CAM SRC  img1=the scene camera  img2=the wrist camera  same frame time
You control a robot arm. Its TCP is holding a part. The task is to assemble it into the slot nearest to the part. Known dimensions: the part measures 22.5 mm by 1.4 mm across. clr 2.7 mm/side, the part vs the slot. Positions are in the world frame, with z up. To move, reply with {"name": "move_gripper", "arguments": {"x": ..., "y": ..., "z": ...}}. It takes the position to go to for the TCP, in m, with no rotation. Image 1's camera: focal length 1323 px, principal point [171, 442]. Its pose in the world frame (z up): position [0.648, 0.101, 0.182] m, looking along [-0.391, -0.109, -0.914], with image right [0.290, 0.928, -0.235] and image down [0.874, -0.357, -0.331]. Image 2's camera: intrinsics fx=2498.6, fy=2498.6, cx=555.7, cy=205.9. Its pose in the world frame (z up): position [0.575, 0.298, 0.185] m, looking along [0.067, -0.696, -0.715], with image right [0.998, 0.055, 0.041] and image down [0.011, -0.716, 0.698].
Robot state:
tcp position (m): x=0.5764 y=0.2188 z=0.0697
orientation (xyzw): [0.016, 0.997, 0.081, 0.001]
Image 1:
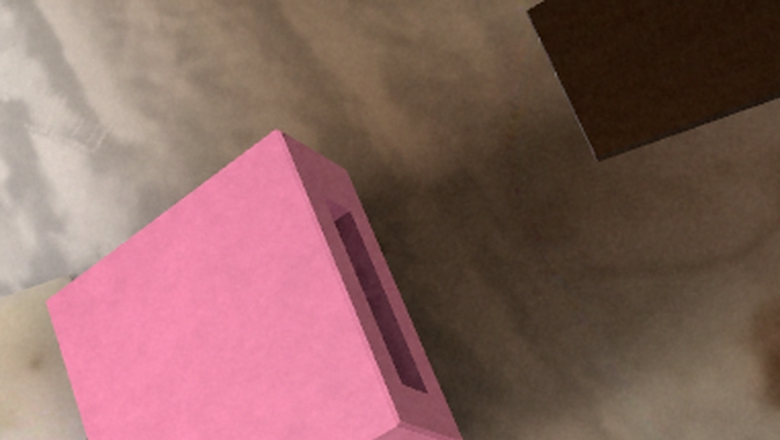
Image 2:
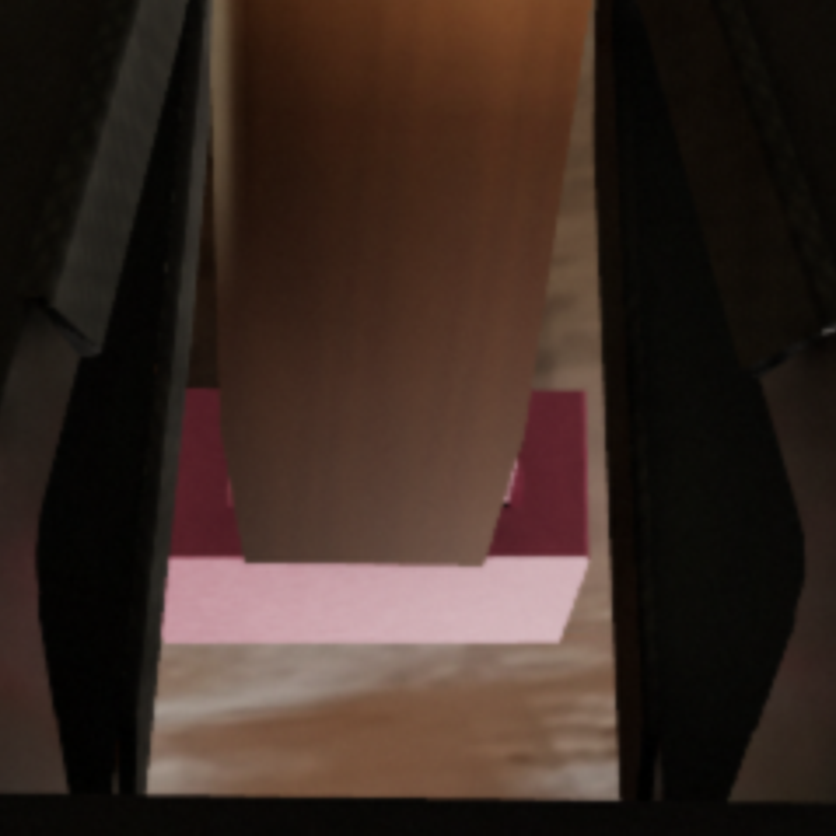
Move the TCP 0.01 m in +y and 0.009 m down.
{"name": "move_gripper", "arguments": {"x": 0.5764, "y": 0.2288, "z": 0.0607}}
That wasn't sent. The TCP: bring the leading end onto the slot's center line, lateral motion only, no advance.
{"name": "move_gripper", "arguments": {"x": 0.5771, "y": 0.2255, "z": 0.0557}}
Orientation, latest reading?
[0.016, 0.997, 0.081, 0.001]
